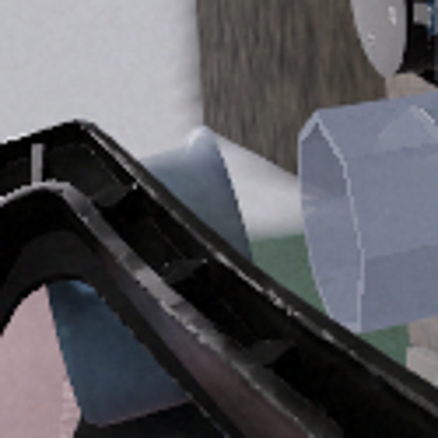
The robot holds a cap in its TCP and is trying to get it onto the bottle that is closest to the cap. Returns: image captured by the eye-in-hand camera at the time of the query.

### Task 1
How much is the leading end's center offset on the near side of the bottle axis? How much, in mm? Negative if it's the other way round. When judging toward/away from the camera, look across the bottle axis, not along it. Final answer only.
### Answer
-2.1

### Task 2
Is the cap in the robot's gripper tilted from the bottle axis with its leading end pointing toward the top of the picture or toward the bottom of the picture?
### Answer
Up

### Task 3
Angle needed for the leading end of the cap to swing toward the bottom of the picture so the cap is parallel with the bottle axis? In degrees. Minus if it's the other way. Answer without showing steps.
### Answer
5.4

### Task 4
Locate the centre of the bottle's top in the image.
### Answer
(326, 226)

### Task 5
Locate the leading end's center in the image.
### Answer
(233, 259)

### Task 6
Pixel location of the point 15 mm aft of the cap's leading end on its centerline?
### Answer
(111, 287)

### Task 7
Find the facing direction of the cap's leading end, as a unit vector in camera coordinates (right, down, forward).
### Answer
[0.97, -0.20, 0.12]

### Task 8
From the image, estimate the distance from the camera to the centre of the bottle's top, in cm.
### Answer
10.5 cm

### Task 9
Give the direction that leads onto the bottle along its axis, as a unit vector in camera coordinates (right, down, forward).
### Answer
[0.99, -0.11, 0.11]

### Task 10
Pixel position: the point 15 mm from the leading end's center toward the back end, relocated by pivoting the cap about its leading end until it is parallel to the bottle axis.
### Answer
(109, 275)

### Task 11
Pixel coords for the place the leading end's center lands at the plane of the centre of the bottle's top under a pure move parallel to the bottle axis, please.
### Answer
(325, 244)

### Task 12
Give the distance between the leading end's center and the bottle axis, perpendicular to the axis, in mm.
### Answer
3.1
